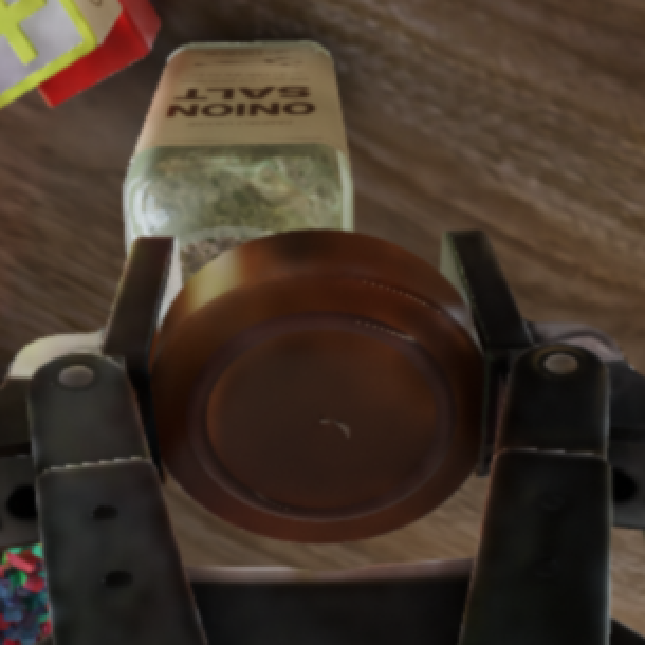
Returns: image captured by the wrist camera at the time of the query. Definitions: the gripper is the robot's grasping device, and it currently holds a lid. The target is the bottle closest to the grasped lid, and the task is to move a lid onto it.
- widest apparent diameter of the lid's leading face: 326 px
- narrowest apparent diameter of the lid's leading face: 264 px
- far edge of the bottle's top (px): [237, 415]
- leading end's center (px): [319, 372]
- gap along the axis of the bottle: 31.7 mm
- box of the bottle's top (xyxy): [124, 226, 350, 414]
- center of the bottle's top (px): [236, 325]
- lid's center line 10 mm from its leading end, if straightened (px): [321, 415]
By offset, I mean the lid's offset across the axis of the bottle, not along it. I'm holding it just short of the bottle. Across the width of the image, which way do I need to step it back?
To the left.
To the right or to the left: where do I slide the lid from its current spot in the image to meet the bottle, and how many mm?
To the left, 12.6 mm
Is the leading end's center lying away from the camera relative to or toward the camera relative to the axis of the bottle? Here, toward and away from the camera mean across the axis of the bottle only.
toward
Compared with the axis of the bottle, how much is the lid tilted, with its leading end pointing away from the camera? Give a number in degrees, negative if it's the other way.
0.8
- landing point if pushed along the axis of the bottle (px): [312, 264]
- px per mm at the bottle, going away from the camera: 4.9
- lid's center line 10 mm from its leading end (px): [321, 414]
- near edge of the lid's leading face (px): [323, 226]
